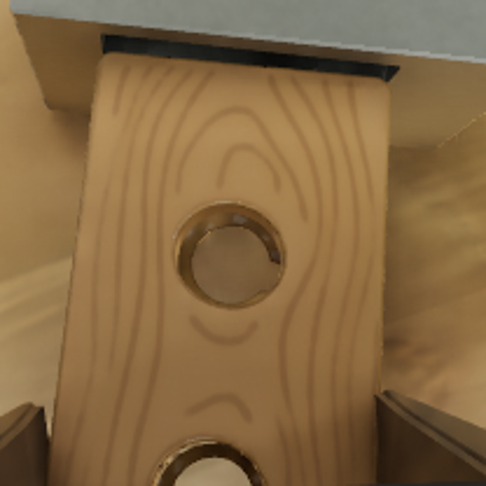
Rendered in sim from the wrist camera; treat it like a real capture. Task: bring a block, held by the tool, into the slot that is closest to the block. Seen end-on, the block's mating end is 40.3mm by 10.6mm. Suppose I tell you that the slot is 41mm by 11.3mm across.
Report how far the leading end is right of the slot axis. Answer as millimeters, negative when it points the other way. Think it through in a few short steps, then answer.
Leading end at (243, 69), slot at (248, 59)
Gap along the axis ≈ 0.9 mm
Pushed straight in, it lands at (243, 63)
Its miss has a component of 4.2 px left
Scale that way ≈ 7.16 px/mm
Offset = 4.2 / 7.16 = 0.6 mm
Final answer: -0.6
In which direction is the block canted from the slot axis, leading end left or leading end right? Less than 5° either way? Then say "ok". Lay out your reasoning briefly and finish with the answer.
Leading end at (243, 69)
50 mm back along its center line: (212, 434)
If it were straight, that would be at (209, 435)
The difference has a component of 2.9 px right
At about 7.72 px/mm, that's 2.9 / 7.72 = 0.4 mm
Its back end leans asin(0.4 / 50) = 0° that way
Final answer: ok
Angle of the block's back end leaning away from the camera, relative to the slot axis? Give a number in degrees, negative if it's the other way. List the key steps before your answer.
If it were straight, the block would be seen about 76° from end-on
It's seen about 69° from end-on
Its back end leans 76 - 69 = 7° closer to the camera, so its leading end points farther from the camera
Final answer: -7
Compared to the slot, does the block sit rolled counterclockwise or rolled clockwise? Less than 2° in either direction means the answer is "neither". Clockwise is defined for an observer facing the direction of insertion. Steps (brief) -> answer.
Across its leading end, its midline runs from (103, 57) to (384, 81)
Matched to the slot, that would run from (102, 54) to (383, 84)
So it's rolled about 4° counterclockwise
Final answer: Counterclockwise
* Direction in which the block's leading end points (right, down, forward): [0.09, -0.94, 0.33]
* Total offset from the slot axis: 2.4 mm
